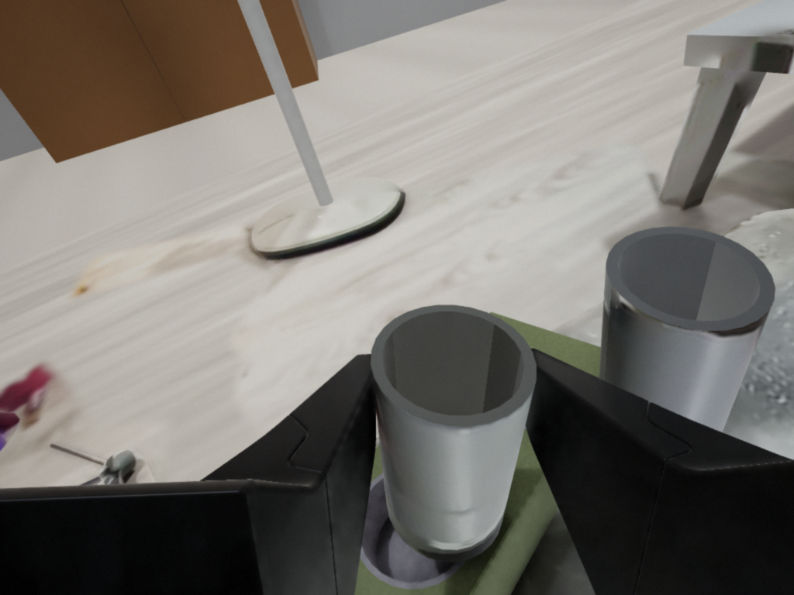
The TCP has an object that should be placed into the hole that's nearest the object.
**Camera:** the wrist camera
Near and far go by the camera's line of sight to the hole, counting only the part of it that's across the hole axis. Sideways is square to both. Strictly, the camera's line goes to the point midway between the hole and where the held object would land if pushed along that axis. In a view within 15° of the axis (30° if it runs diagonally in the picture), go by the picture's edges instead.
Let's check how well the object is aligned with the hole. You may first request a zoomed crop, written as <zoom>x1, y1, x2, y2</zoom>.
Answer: <zoom>310, 265, 640, 595</zoom>
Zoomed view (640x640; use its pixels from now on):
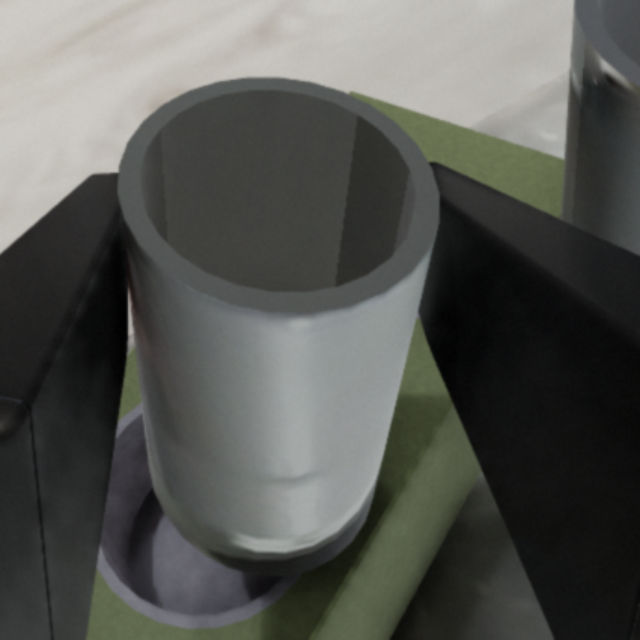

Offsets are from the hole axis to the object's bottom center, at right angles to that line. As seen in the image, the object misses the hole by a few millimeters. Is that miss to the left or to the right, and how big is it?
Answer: To the right, 10.6 mm

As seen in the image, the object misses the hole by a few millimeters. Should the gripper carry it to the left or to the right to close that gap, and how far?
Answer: To the left, 10.6 mm

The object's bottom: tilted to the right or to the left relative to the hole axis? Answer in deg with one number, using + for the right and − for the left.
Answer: -11

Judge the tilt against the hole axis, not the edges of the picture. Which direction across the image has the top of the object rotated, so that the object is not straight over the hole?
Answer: Right
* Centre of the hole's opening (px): (200, 492)

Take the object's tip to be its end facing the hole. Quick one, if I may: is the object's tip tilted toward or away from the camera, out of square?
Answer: Away

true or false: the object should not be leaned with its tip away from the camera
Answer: true
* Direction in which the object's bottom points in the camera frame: [0.04, 0.76, 0.65]
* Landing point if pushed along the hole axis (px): (269, 483)
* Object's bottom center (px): (259, 458)
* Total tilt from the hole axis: 12°
